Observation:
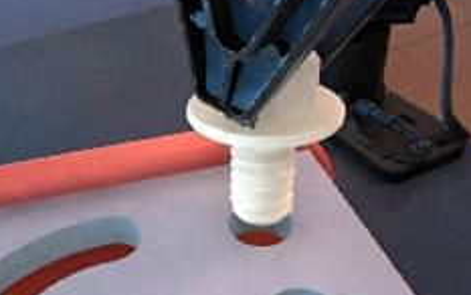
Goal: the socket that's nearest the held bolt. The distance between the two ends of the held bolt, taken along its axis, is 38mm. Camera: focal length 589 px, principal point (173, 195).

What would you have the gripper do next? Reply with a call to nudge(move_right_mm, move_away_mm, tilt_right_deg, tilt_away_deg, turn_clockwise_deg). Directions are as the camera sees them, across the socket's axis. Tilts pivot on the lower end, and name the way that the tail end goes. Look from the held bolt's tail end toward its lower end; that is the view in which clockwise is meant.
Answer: nudge(0.0, 0.7, 0, -8, 0)
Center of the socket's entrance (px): (260, 223)
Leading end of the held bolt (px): (260, 213)
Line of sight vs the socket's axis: 48°
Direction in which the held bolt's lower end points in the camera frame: [0.05, 0.85, 0.52]
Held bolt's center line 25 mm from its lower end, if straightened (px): (263, 122)
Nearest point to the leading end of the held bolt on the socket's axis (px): (260, 211)
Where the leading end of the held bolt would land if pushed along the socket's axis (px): (260, 225)
